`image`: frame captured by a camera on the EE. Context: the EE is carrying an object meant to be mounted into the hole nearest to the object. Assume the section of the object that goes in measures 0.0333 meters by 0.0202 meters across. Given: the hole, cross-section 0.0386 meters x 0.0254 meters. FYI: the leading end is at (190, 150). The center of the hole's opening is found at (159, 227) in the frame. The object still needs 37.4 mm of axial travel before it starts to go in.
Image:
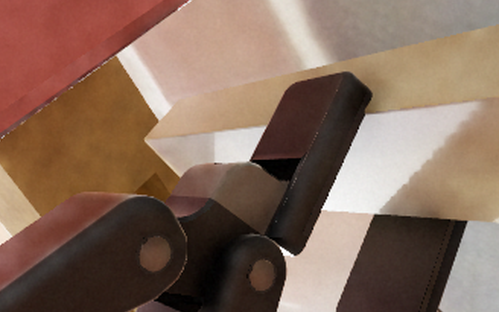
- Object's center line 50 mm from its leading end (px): (270, 145)
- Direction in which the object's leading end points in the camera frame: [-0.58, 0.11, 0.81]
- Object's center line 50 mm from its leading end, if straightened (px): (287, 140)
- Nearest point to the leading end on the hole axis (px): (214, 230)
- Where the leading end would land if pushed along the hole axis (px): (138, 156)

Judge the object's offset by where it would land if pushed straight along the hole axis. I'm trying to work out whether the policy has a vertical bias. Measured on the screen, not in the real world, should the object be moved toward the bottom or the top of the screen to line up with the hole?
Bottom

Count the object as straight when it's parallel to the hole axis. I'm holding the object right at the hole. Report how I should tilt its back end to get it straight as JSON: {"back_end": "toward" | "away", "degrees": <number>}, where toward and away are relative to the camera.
{"back_end": "away", "degrees": 7.4}

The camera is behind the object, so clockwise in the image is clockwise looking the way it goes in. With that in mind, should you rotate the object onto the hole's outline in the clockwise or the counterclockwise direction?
Rotate it in the clockwise direction.

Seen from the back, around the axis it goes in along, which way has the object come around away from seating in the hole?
Counterclockwise

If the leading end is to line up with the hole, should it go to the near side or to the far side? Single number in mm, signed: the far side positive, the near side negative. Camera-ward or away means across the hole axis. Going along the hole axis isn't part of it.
+11.0

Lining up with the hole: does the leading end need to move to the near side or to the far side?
Far side
